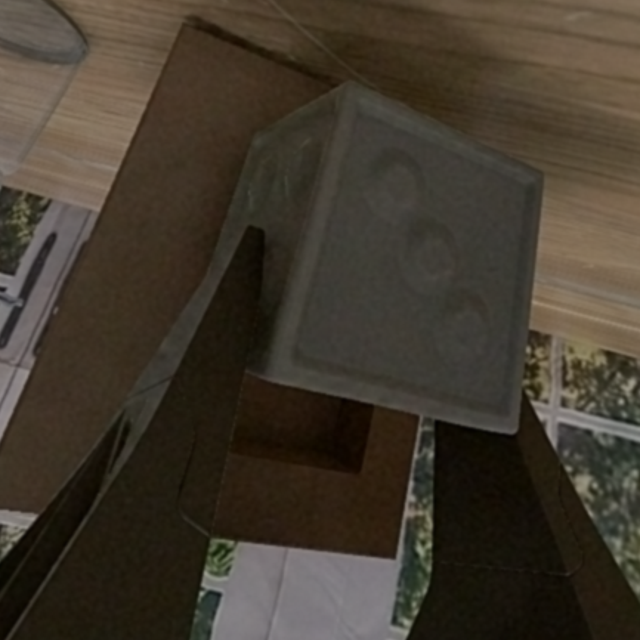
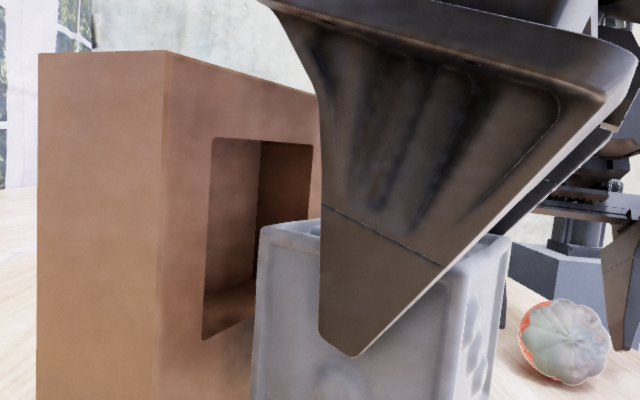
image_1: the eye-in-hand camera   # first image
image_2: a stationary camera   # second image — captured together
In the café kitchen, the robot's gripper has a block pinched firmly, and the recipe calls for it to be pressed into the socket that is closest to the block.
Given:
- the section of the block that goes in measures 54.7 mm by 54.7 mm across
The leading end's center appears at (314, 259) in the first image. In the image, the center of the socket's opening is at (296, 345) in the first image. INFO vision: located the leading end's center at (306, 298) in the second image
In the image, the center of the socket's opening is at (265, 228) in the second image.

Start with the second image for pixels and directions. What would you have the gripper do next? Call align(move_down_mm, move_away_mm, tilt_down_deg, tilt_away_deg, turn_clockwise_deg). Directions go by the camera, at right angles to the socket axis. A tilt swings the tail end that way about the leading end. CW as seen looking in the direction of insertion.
align(-18.9, -12.6, -2, 5, 0)
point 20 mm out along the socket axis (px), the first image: (322, 352)
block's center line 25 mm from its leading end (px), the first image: (359, 258)
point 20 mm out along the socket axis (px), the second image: (321, 239)
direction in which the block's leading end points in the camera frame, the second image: [-0.84, -0.14, 0.52]
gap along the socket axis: 13.6 mm
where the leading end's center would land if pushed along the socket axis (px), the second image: (271, 289)
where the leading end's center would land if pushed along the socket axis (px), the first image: (298, 261)
